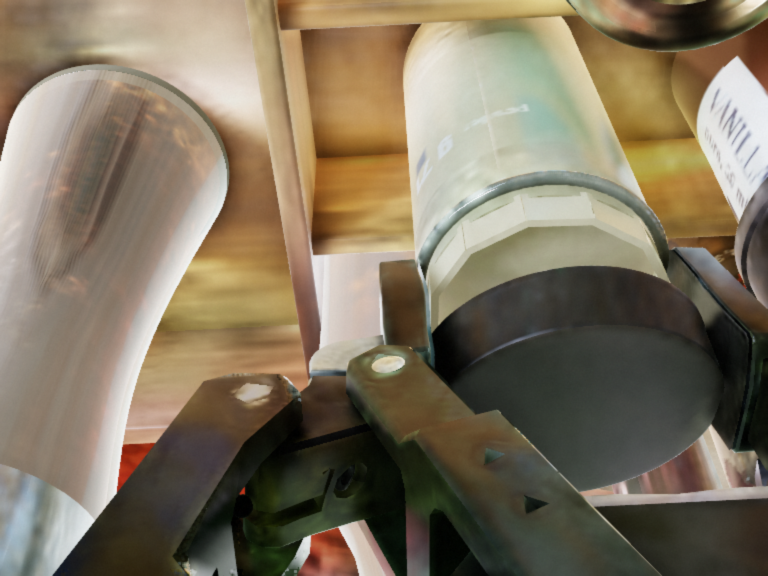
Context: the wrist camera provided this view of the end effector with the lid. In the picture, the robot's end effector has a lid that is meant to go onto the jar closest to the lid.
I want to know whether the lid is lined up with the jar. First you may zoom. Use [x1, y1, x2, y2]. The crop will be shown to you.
[300, 70, 750, 520]
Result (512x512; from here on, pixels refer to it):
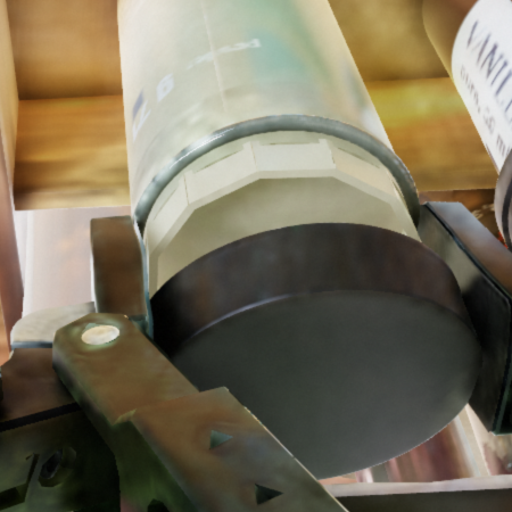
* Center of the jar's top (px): (282, 279)
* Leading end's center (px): (294, 334)
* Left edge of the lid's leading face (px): (136, 369)
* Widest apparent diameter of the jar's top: 278 px
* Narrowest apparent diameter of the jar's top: 202 px
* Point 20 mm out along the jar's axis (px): (304, 371)
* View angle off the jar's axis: 43 degrees
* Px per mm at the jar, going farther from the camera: 4.6
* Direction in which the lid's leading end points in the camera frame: [-0.06, -0.74, 0.67]
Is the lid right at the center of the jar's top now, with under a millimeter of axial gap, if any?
No
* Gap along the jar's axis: 9.9 mm
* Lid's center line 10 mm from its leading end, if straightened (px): (305, 383)
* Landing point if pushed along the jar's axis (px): (283, 291)
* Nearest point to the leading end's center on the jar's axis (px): (293, 322)
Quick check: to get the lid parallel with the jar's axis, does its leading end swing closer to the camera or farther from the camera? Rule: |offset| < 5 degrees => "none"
Farther
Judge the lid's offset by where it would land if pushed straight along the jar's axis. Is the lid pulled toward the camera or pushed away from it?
pushed
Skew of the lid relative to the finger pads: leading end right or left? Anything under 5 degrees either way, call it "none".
none
